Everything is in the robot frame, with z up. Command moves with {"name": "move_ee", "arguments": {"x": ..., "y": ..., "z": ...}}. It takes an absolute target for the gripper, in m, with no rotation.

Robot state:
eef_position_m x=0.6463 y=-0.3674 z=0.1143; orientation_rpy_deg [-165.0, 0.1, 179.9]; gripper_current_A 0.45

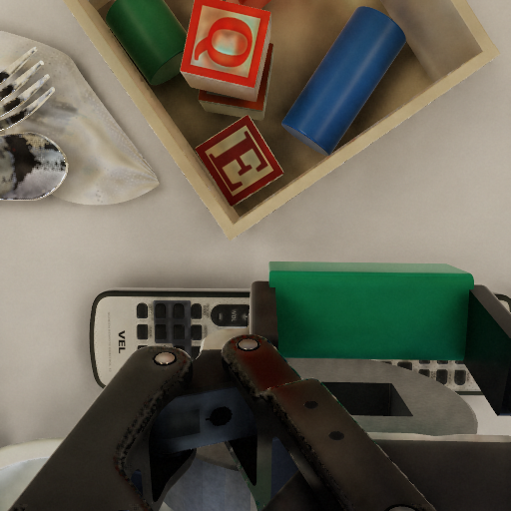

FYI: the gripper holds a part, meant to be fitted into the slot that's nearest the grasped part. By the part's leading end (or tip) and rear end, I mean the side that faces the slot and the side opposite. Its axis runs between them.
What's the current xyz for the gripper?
x=0.6463 y=-0.3674 z=0.1143
